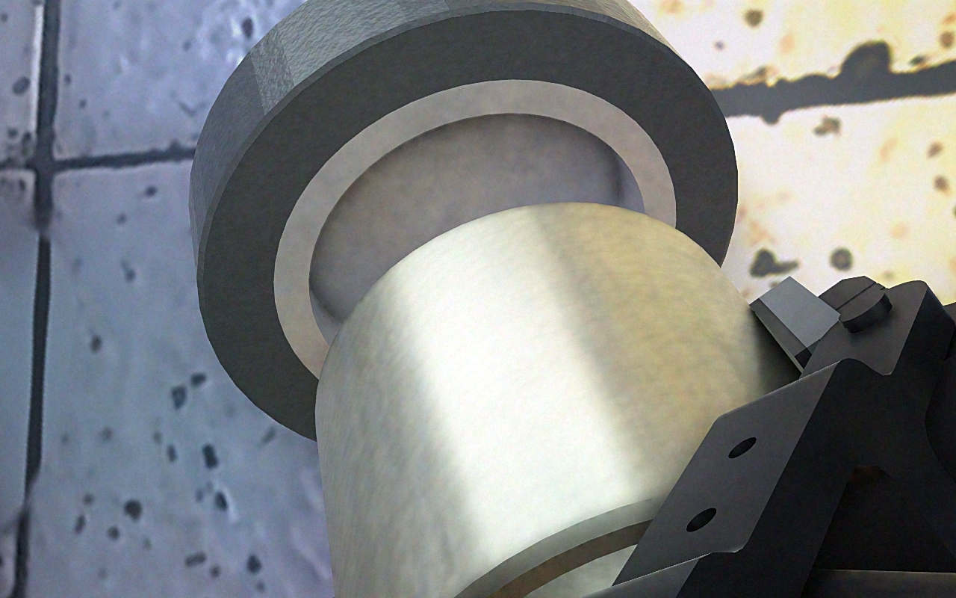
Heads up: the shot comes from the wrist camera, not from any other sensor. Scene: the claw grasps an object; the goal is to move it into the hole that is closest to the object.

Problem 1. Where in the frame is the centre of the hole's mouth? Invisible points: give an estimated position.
[483, 268]
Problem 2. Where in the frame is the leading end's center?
[535, 395]
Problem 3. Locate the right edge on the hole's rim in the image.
[642, 196]
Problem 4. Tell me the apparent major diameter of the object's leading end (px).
442
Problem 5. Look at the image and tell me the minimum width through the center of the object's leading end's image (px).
339
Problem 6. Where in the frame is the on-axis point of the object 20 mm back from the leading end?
[570, 480]
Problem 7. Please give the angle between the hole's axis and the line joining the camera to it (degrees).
41
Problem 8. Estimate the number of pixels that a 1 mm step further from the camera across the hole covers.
3.8
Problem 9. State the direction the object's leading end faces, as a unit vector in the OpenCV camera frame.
[-0.20, -0.53, 0.83]
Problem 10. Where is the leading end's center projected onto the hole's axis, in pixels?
[562, 442]
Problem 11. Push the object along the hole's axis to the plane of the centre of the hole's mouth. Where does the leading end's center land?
[458, 221]
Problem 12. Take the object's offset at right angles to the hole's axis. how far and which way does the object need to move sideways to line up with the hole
0.7 mm right
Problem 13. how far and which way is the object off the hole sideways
0.7 mm left
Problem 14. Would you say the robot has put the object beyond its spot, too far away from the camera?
No
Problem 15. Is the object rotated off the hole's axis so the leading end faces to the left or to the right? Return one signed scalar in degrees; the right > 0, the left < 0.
1
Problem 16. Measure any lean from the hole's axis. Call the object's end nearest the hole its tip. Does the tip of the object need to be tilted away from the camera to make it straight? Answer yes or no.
no
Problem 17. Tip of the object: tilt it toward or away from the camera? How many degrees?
Toward, 8°
